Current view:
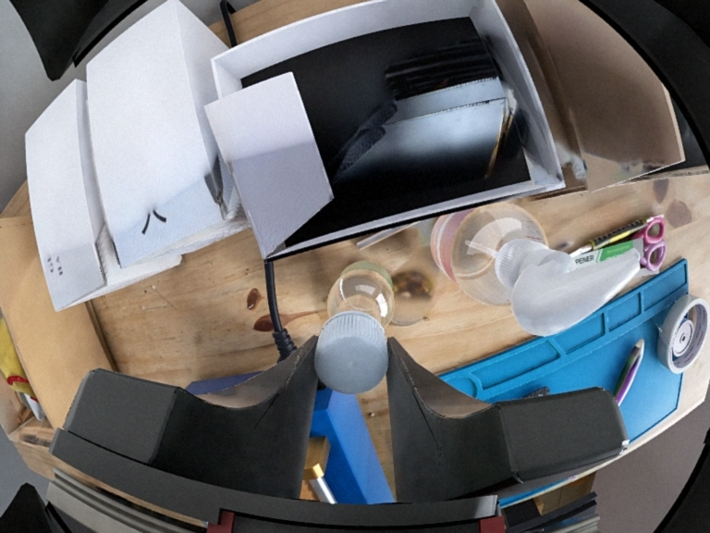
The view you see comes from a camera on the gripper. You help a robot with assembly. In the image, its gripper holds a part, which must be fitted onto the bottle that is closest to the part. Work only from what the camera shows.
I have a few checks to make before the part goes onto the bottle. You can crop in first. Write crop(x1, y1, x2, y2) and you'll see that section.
crop(300, 290, 410, 400)
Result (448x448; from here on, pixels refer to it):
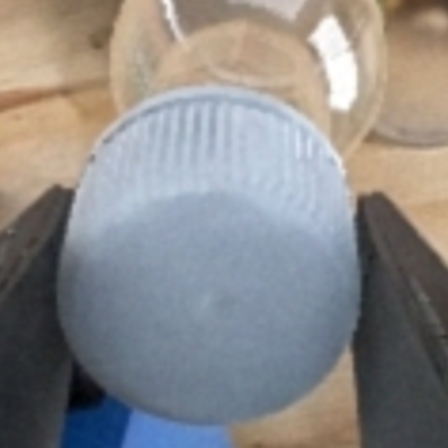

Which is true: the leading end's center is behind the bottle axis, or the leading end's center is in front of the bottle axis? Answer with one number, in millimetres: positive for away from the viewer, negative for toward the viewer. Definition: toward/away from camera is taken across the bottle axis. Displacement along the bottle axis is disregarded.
0.1
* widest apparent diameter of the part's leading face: 271 px
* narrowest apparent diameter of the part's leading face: 236 px
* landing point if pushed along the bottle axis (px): [225, 154]
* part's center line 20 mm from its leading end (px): [208, 296]
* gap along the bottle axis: 18.0 mm
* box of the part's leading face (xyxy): [78, 84, 349, 321]
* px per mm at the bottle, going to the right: 7.7
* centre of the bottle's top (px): [225, 154]
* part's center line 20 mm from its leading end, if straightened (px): [196, 283]
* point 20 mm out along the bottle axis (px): [211, 214]
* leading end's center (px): [213, 208]
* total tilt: 5 degrees
